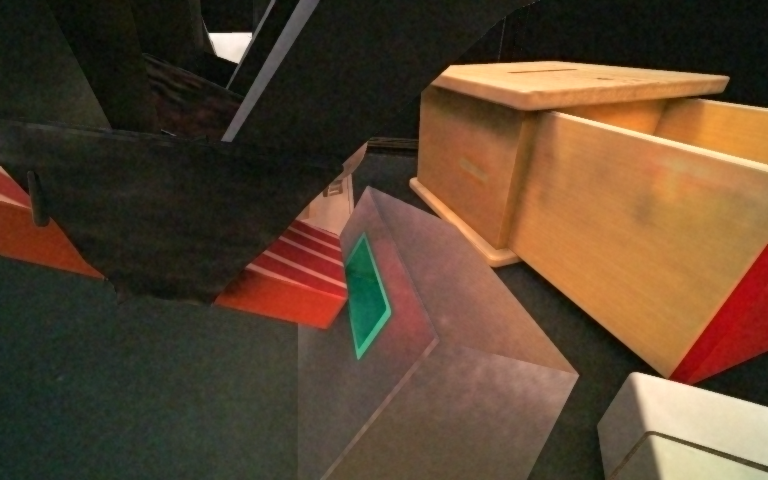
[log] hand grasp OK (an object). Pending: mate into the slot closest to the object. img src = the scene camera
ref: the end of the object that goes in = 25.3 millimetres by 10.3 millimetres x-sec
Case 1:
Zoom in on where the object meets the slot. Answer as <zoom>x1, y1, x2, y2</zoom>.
<zoom>190, 210, 410, 430</zoom>
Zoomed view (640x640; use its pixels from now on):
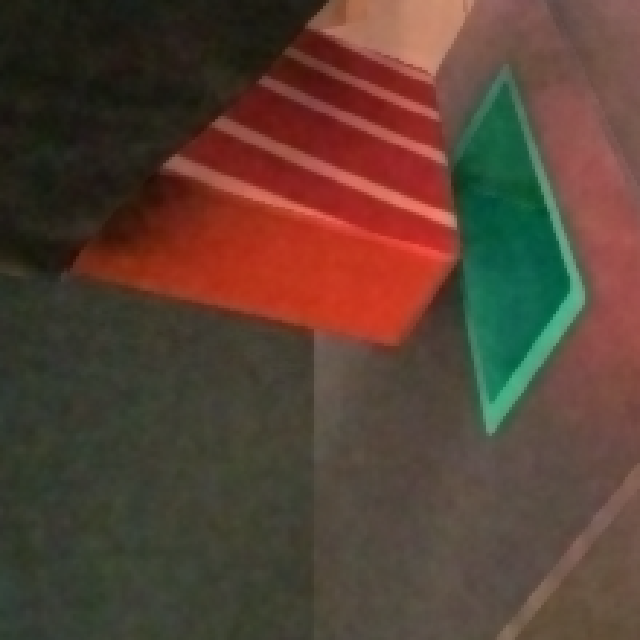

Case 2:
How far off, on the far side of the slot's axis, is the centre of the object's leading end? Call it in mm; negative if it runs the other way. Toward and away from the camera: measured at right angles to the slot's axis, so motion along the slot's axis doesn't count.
6

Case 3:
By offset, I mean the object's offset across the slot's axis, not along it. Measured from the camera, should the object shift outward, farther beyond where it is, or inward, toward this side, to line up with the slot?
Inward

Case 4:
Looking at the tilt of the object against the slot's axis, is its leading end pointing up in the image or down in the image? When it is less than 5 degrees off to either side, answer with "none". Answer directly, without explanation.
none

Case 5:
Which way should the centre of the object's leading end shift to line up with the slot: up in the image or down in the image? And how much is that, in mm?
0 mm

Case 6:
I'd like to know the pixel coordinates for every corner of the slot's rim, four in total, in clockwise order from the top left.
[506, 80], [573, 288], [489, 407], [446, 180]

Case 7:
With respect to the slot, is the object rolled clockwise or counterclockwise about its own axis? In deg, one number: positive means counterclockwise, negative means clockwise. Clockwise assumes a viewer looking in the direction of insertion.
-2

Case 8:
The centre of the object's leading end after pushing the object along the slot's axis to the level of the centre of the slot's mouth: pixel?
[473, 213]

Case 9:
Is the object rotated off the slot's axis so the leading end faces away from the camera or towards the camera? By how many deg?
0 degrees

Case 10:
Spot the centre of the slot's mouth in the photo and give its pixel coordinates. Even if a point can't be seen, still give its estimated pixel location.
[498, 225]

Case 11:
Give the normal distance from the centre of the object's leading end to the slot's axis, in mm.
6
